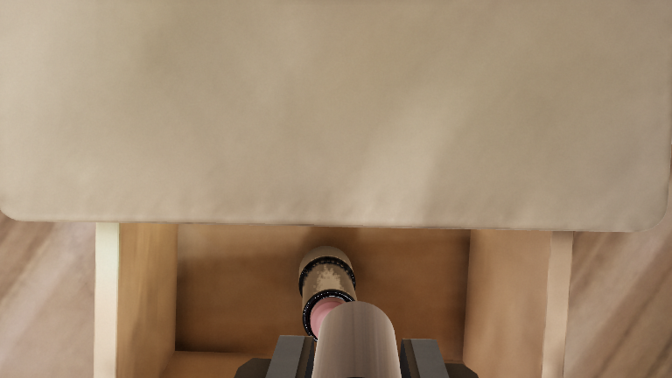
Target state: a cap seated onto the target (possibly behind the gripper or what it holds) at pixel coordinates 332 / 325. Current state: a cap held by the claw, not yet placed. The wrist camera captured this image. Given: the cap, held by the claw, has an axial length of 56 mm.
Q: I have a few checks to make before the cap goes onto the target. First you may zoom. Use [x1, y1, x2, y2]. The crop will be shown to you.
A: [280, 248, 410, 378]
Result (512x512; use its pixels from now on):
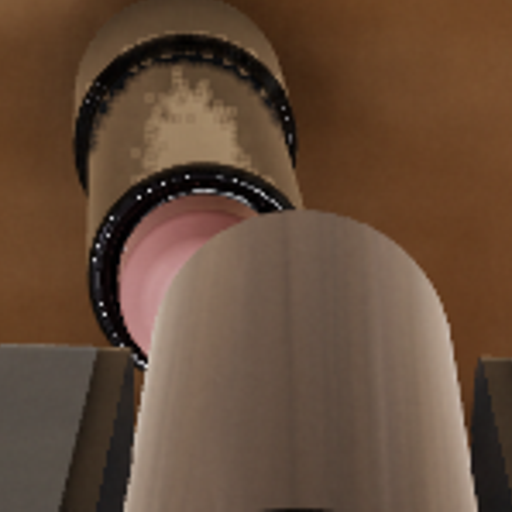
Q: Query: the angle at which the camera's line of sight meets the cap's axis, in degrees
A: 16
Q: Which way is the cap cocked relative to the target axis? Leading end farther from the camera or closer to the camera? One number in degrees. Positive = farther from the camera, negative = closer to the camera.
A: +1
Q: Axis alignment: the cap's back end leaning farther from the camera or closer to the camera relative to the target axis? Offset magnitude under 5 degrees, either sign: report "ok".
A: ok
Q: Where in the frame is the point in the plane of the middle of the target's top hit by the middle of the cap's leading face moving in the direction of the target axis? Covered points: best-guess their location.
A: (287, 293)
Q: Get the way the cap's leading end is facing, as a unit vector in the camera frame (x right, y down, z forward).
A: [0.03, -0.08, 1.00]
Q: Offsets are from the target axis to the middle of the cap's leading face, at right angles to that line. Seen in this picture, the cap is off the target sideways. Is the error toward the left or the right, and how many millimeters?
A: Toward the right, 5.4 mm
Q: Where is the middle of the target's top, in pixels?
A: (206, 304)
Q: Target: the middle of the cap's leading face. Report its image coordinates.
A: (300, 357)
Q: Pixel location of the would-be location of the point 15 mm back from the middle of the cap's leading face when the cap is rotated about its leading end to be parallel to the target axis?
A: (316, 432)
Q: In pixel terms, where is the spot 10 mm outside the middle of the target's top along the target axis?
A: (210, 346)
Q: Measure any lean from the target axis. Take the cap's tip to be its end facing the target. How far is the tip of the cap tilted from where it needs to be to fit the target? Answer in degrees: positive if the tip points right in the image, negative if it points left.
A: +3°
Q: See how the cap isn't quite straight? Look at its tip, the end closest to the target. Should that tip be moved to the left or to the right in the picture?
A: Left
